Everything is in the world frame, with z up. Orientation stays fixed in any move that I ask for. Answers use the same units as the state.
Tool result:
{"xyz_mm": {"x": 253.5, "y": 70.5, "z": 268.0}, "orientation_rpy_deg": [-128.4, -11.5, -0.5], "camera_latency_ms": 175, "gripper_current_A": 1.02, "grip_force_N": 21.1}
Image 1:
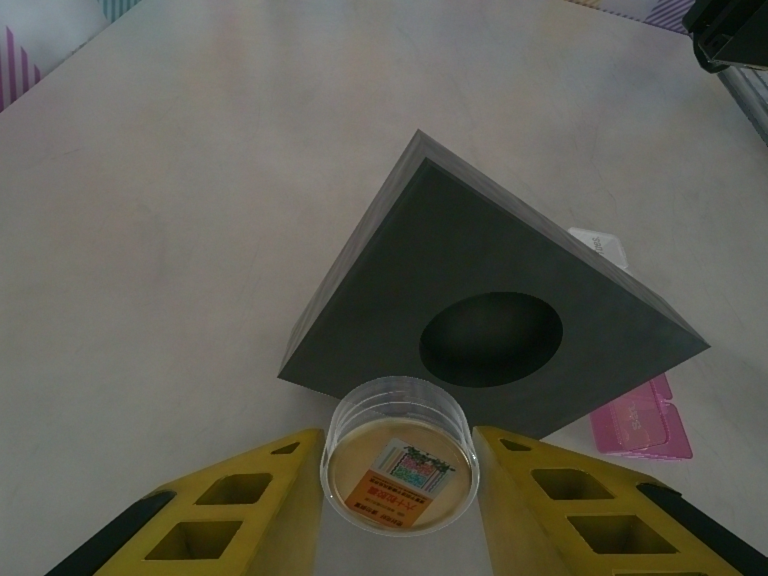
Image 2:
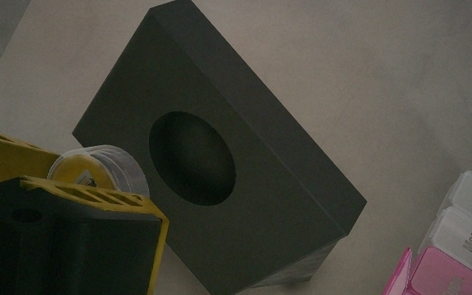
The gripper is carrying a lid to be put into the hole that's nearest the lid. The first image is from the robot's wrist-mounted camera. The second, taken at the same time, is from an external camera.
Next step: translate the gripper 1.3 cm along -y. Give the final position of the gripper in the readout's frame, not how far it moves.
{"x": 253.5, "y": 57.5, "z": 268.0}
